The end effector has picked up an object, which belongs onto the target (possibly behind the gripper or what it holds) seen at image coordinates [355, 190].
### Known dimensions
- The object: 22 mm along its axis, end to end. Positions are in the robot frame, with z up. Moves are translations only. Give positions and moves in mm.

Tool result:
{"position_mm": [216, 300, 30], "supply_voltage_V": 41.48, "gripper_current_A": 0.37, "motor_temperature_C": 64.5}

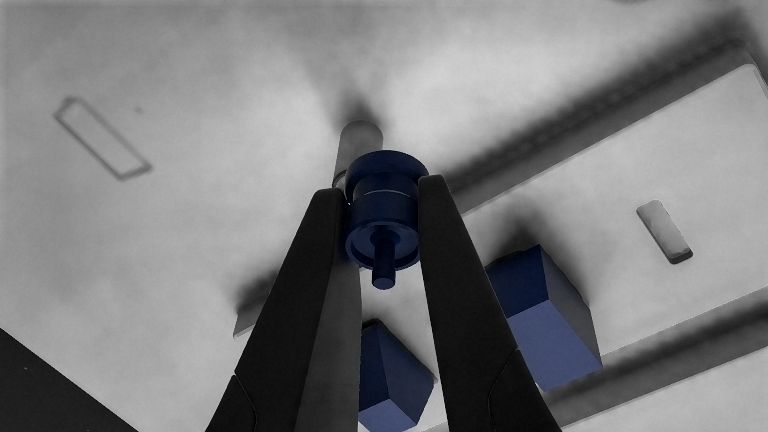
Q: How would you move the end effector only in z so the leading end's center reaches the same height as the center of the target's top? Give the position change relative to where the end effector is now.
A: [0, 0, -2]
